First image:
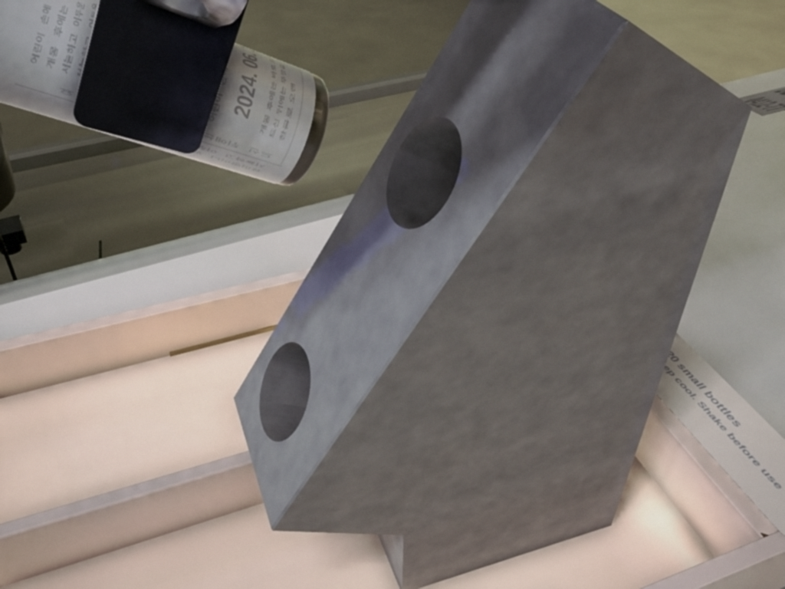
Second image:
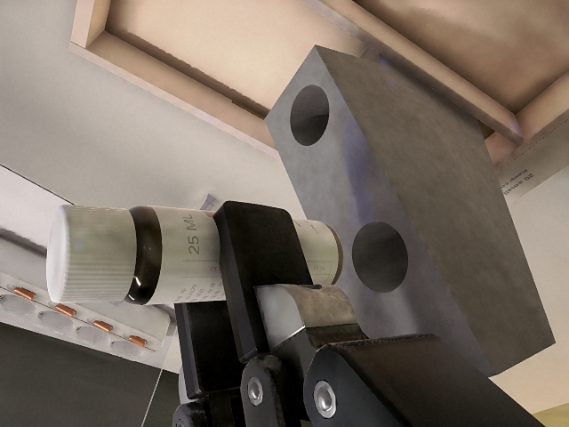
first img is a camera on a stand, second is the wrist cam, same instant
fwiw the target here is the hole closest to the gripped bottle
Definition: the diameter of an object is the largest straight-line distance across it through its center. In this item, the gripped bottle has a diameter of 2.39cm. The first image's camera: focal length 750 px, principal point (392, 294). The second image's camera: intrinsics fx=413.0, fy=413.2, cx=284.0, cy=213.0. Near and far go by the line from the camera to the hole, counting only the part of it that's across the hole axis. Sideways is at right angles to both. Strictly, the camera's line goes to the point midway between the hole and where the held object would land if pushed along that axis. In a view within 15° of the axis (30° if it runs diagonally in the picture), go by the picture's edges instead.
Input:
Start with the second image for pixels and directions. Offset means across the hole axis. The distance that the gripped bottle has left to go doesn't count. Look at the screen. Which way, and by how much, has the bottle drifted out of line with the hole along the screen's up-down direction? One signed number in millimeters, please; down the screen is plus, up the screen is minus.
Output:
-2.5 mm
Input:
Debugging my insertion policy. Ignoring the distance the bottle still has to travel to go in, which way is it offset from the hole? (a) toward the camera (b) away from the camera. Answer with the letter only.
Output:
a
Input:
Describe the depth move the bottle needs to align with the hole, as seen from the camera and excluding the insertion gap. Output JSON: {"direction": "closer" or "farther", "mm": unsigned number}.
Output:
{"direction": "farther", "mm": 0.8}
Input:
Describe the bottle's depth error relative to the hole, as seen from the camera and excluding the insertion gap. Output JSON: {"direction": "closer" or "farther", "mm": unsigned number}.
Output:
{"direction": "closer", "mm": 0.8}
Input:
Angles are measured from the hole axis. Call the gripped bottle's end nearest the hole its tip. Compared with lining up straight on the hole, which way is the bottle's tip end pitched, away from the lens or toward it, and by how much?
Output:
Away from the lens, 2°
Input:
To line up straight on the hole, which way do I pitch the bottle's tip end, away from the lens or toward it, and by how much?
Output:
Toward the lens, 2°
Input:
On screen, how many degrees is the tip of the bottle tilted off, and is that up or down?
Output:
6°, down
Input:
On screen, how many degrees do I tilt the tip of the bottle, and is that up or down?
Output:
6°, up
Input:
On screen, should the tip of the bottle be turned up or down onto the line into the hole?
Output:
up
